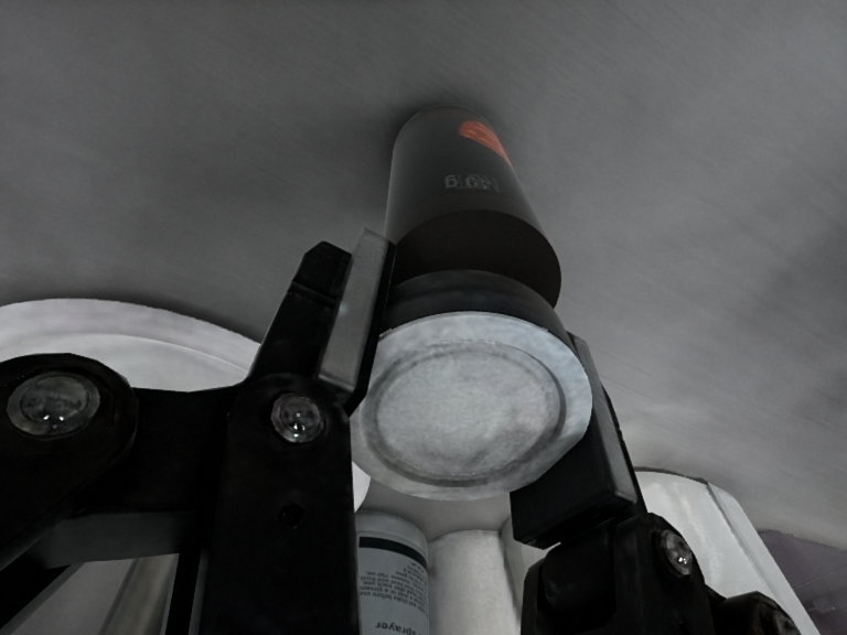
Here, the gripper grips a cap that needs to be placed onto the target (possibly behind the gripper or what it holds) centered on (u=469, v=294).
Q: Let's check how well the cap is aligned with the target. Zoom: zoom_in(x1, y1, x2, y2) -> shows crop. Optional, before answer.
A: zoom_in(240, 90, 610, 460)
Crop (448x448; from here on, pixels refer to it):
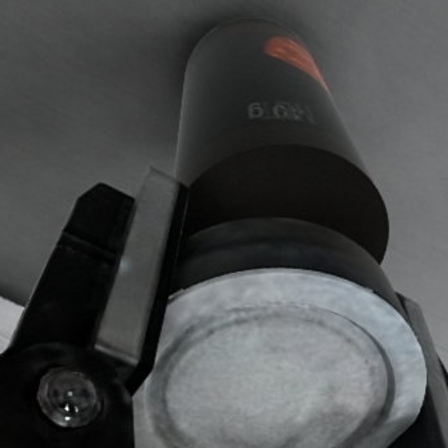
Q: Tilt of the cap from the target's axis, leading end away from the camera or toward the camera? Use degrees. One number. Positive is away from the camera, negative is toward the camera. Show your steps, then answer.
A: Leading end at (261, 338)
10 mm back along its center line: (266, 386)
If it were straight, that would be at (266, 390)
The difference has a component of 3.7 px toward the camera
At about 4.96 px/mm, that's 3.7 / 4.96 = 0.7 mm
Its tail end leans asin(0.7 / 10) = 4° that way, so its leading end points away from the camera
Answer: +4
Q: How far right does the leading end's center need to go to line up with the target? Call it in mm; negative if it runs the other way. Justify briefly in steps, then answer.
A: Leading end at (261, 338), target at (277, 247)
Gap along the axis ≈ 23.0 mm
Pushed straight on, it lands at (251, 249)
Its miss has a component of 25.5 px left
Scale that way ≈ 5.52 px/mm
Offset = 25.5 / 5.52 = 4.6 mm
Answer: +4.6
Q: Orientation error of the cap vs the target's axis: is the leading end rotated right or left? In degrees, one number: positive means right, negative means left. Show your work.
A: Leading end at (261, 338)
10 mm back along its center line: (266, 386)
If it were straight, that would be at (266, 390)
The difference has a component of 0.8 px right
At about 7.49 px/mm, that's 0.8 / 7.49 = 0.1 mm
Its tail end leans asin(0.1 / 10) = 1° that way, so its leading end points left
Answer: -1
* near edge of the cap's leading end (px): (242, 219)
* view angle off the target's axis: 35°
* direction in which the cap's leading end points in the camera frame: [-0.01, -0.55, 0.84]
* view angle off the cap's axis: 40°
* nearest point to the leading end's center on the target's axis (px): (292, 335)
